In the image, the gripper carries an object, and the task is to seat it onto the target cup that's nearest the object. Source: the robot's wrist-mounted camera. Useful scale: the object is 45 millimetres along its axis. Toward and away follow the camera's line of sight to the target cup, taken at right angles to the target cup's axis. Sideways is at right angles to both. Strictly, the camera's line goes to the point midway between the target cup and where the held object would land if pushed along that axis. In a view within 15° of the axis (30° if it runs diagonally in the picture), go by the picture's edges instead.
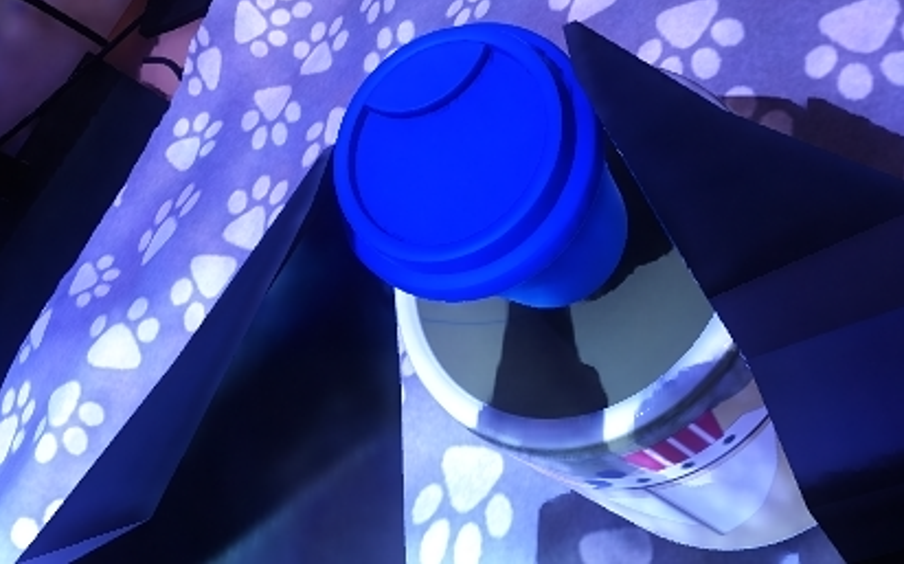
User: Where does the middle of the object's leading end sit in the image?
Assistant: x=552, y=231

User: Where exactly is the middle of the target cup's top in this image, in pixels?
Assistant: x=557, y=234

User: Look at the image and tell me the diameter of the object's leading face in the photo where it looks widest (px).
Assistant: 155

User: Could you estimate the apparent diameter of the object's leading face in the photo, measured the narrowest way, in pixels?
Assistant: 143

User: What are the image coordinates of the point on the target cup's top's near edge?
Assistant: x=720, y=360

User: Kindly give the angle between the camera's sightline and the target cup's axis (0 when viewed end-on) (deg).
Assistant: 37

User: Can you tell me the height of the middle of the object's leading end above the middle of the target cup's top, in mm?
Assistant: 7.8

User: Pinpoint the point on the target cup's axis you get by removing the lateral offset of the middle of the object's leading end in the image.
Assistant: x=536, y=217

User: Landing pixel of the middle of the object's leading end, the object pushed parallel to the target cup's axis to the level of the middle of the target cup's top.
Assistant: x=573, y=247

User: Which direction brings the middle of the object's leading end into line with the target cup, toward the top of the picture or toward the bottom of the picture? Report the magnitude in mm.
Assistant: 0.1 mm up

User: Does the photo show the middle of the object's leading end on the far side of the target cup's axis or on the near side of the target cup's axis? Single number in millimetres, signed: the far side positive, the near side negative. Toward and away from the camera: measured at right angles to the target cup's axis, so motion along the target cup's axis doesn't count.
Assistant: -4.7

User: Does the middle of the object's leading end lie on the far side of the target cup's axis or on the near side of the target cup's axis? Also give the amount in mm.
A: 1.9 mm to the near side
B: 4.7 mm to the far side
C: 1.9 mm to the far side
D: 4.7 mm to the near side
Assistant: D

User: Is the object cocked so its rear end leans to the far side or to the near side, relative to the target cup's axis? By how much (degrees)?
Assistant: 14° to the near side

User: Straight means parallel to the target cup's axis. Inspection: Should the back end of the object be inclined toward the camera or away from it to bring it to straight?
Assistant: The back end should be inclined 14° away from the camera.

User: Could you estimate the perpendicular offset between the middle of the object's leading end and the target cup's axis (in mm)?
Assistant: 4.7
